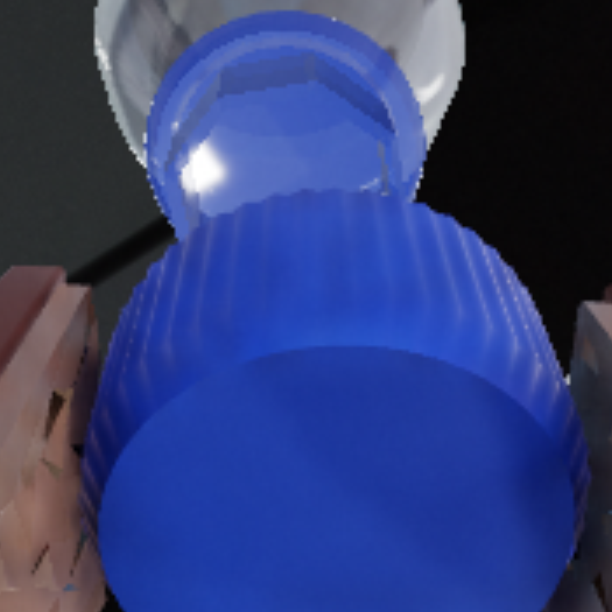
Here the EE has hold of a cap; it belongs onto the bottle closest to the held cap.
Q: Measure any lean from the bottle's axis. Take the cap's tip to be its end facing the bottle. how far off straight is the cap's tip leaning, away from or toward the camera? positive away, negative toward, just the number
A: -3°
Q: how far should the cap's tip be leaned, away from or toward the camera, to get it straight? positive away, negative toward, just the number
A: +3°
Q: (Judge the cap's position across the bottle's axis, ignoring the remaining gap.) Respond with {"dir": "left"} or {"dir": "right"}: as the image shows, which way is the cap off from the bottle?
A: {"dir": "right"}
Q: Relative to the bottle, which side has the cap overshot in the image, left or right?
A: Right
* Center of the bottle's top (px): (287, 200)
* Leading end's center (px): (328, 393)
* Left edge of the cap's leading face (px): (109, 405)
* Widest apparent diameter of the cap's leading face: 441 px
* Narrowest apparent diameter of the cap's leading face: 368 px
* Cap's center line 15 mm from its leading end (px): (337, 539)
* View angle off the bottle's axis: 21°
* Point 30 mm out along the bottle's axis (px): (293, 343)
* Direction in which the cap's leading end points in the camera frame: [0.01, -0.51, 0.86]
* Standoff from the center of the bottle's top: 37.2 mm
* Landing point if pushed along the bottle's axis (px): (310, 200)
